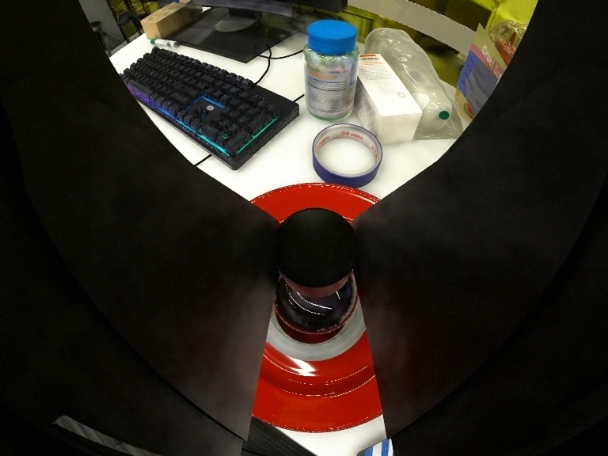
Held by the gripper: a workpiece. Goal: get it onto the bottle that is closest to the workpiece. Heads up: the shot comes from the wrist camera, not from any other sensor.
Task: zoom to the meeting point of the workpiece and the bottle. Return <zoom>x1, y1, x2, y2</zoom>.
<zoom>260, 220, 390, 350</zoom>
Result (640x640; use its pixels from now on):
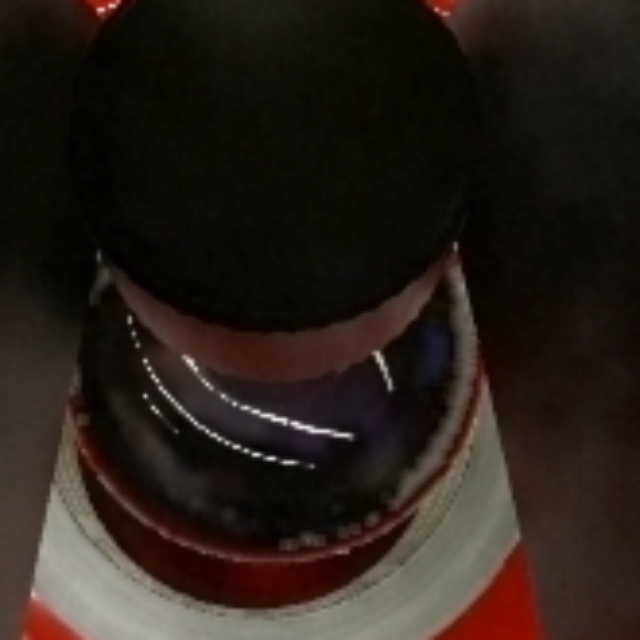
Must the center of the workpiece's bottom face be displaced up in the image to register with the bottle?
Yes
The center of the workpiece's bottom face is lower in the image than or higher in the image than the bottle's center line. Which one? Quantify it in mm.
Lower, 2.7 mm
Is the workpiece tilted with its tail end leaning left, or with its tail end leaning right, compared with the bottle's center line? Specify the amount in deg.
Left, 1 degree
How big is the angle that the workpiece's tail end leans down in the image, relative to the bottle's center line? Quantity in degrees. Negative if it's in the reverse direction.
0
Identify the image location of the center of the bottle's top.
[274, 296]
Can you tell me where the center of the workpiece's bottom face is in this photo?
[276, 208]
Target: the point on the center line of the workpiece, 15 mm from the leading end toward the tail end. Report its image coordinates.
[276, 145]
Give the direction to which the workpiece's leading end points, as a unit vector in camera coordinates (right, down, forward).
[0.04, 0.39, 0.92]
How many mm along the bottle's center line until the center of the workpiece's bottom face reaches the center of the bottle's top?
Can't tell exactly from nearly end-on: roughly 35 to 50 mm. A side view would settle it.
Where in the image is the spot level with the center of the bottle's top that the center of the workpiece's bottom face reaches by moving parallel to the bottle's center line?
[271, 320]
